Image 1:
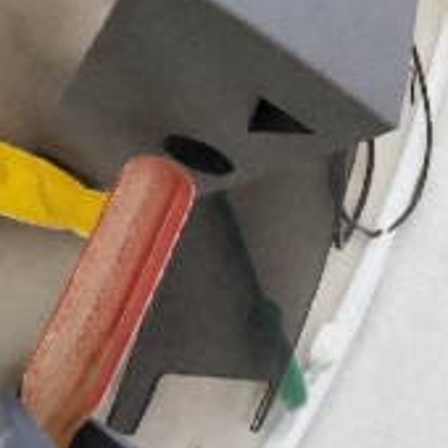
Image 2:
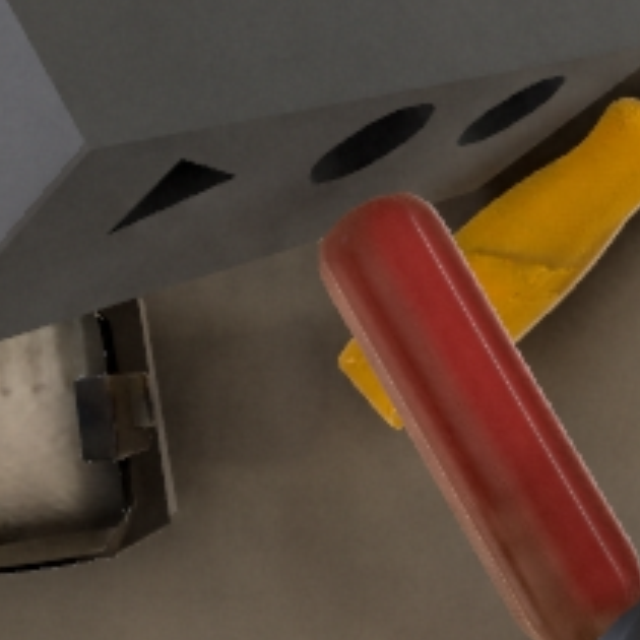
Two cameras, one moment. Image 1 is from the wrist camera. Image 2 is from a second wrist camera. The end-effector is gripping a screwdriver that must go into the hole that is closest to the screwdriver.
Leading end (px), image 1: (167, 163)
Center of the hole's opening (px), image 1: (196, 156)
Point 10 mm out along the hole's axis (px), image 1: (181, 191)
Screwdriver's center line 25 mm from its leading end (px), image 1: (124, 258)
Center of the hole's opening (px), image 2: (371, 144)
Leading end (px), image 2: (358, 208)
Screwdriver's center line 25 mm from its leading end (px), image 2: (452, 371)
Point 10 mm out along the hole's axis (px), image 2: (409, 210)
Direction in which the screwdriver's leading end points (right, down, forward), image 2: [-0.50, -0.86, 0.10]
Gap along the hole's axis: 0.0058 m
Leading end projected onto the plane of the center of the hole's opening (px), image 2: (337, 171)
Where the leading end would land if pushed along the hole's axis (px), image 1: (176, 142)
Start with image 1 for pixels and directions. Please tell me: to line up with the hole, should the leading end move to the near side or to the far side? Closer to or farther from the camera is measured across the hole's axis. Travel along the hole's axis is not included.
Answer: Far side
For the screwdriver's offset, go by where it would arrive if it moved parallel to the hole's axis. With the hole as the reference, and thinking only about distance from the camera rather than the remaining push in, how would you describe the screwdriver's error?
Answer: Closer to the camera than the target
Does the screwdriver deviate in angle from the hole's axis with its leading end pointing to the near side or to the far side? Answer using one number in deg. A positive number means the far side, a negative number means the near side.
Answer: 0
